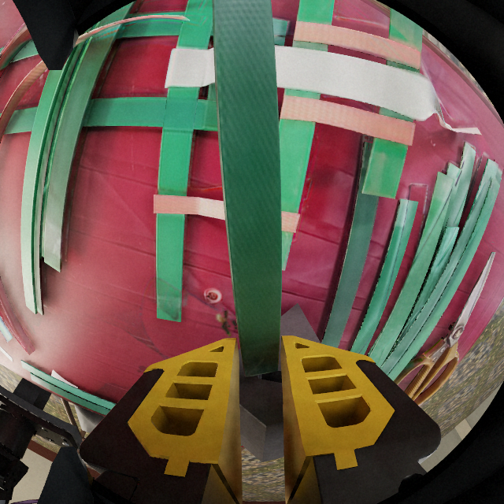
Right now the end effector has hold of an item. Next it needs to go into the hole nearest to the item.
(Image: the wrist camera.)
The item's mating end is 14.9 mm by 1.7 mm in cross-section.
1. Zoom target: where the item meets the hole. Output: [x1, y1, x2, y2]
[170, 260, 350, 440]
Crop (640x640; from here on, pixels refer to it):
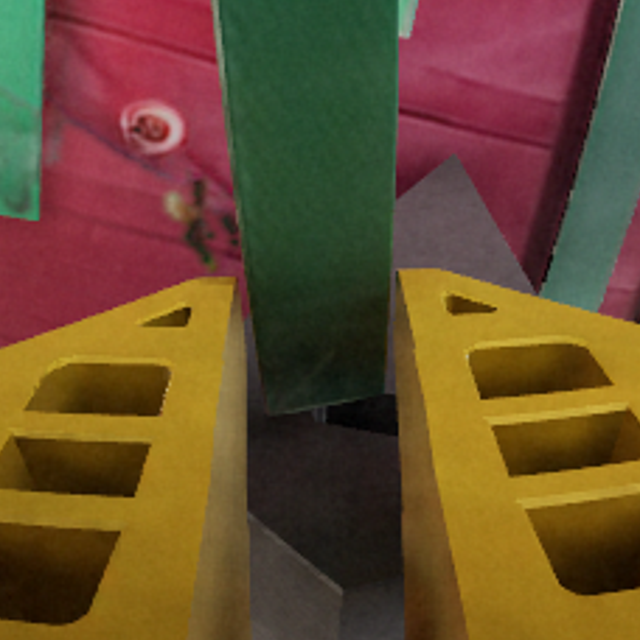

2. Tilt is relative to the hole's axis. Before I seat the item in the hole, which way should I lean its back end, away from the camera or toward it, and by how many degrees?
Away from the camera, by 5.3 degrees.

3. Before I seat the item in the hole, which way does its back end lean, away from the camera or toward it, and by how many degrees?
Toward the camera, by 5.3 degrees.

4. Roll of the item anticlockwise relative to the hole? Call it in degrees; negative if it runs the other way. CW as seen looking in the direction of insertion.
+22.3

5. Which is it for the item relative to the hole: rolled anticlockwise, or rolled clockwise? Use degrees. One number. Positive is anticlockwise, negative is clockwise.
+22.3

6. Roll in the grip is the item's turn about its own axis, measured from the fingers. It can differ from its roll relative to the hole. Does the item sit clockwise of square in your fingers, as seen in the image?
No

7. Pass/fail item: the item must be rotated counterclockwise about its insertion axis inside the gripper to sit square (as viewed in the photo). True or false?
False

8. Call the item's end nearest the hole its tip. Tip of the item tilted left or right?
Right

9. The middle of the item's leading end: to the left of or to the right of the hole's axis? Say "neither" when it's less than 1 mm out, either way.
left

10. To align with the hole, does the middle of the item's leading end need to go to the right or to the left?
right

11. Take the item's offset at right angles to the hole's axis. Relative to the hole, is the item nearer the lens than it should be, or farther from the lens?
Nearer

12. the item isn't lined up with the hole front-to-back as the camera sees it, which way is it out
forward, toward the camera
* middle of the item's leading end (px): [324, 403]
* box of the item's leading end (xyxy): [265, 389, 384, 417]
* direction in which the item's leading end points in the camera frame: [0.07, 0.88, 0.47]
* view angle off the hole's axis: 38.9°
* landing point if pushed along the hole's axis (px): [323, 438]
